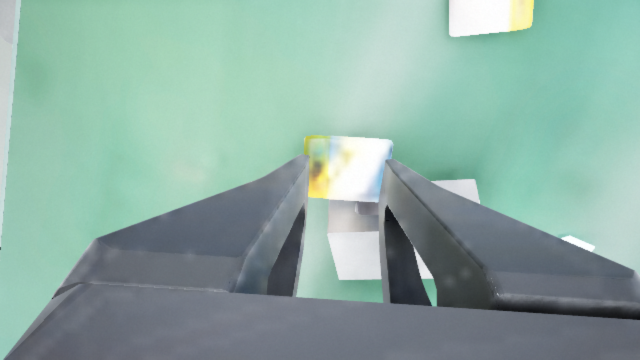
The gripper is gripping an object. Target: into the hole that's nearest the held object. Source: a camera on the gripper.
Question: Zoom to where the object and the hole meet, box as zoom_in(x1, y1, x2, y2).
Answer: zoom_in(160, 50, 440, 330)
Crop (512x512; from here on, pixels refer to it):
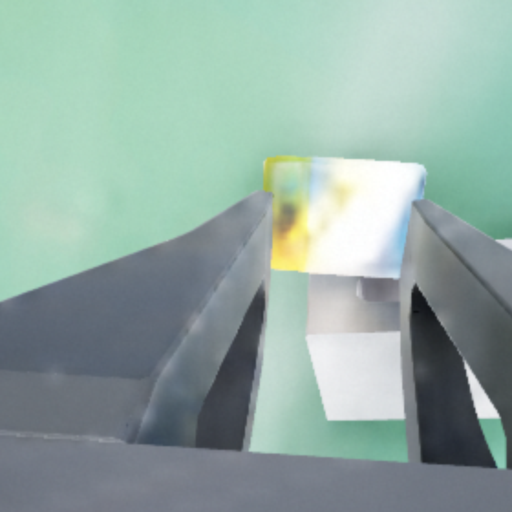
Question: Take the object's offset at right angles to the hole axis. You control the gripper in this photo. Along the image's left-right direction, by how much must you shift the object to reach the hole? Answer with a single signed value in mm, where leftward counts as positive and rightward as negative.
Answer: -16 mm
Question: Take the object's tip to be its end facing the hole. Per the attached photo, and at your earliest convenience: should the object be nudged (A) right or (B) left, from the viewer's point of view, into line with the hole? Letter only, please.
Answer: A
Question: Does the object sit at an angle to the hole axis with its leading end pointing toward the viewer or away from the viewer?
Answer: toward
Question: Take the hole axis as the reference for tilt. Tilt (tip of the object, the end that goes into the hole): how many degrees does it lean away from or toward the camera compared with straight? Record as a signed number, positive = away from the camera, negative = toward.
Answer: -11°
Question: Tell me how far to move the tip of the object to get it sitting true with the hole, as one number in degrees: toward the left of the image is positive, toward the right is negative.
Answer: -10°
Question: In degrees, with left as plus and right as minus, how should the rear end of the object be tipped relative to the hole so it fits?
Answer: +10°
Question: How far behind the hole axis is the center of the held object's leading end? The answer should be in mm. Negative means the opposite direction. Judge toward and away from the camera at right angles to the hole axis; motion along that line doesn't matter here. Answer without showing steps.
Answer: 2
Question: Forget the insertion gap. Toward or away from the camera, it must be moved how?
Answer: Toward the camera
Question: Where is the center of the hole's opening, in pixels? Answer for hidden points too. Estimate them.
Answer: [434, 285]
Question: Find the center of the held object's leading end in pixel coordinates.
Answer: [334, 271]
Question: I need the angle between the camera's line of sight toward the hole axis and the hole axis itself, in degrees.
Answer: 34°
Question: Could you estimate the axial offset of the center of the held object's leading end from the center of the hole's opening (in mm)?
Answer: 4 mm
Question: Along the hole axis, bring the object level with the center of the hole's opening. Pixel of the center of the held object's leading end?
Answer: [337, 285]
